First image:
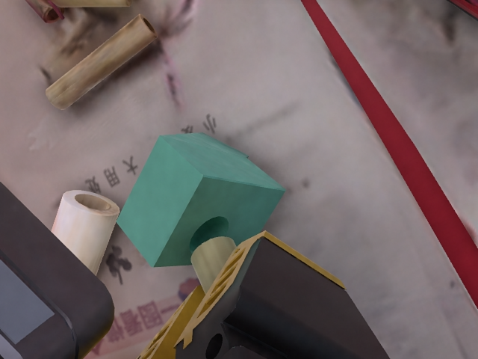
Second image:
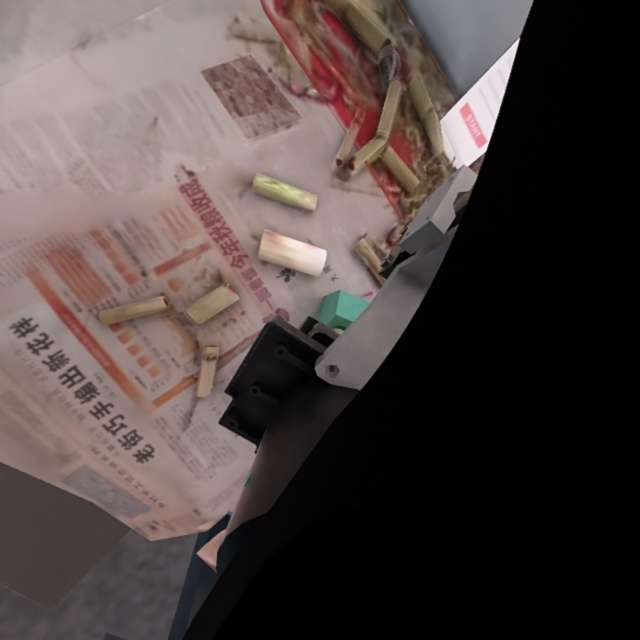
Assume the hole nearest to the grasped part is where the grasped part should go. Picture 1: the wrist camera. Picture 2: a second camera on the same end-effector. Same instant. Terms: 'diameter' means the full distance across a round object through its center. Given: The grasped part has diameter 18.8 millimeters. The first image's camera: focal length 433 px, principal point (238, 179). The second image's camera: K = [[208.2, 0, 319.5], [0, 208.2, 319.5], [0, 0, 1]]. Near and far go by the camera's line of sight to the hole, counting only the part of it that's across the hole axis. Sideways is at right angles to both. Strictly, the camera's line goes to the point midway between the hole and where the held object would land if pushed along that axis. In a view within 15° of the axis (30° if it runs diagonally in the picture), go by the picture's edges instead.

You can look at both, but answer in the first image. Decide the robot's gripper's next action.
Swing the grasped part's back end 15 degrees right, pivoting on its leading end. Move the grasped part 3.3 mm right. Then slide it straight in.
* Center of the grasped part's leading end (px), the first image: (212, 251)
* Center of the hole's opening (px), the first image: (209, 236)
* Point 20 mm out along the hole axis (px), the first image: (239, 267)
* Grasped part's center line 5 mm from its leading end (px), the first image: (217, 261)
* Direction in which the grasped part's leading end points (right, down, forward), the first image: [-0.41, -0.68, 0.60]
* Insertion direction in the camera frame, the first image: [-0.62, -0.54, 0.57]
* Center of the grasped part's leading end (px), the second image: (338, 335)
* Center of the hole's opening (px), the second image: (340, 331)
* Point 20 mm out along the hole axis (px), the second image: (337, 350)
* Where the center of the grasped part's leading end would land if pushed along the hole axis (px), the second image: (338, 330)
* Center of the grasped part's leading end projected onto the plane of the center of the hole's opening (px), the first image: (203, 241)
